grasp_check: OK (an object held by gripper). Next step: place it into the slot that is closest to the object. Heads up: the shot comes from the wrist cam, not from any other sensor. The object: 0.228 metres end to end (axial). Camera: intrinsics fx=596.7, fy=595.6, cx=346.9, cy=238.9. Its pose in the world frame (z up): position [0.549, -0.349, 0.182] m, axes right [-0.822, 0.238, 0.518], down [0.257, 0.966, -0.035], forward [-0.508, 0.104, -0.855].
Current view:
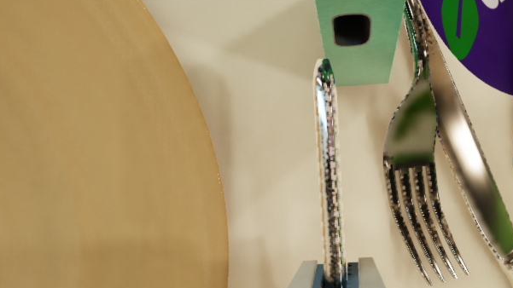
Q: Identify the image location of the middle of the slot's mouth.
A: (352, 31)
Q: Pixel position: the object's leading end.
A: (323, 62)
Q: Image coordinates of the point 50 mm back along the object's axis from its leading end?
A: (333, 251)
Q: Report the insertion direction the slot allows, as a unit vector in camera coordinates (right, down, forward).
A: [-0.07, -1.00, 0.00]
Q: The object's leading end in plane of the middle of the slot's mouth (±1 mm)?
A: No
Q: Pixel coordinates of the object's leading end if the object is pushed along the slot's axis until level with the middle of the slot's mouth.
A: (322, 36)
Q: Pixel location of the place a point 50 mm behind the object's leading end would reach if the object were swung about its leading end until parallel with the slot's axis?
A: (336, 251)
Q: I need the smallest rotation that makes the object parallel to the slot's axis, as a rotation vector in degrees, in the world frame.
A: [1, 0, 0]
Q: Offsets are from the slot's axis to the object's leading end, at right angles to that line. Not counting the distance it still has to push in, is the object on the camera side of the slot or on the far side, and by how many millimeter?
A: On the far side, 2.1 mm.
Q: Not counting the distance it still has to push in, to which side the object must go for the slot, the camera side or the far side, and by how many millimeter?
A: To the camera side, 2.1 mm.
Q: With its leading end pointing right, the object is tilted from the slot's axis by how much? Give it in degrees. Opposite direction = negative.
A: 1
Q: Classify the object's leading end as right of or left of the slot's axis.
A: Left
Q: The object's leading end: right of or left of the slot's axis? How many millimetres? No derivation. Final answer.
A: Left, 7.9 mm
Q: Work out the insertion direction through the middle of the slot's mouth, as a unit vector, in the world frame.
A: [-0.20, -0.98, 0.00]
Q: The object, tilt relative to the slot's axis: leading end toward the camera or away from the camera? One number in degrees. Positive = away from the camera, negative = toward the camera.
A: -1
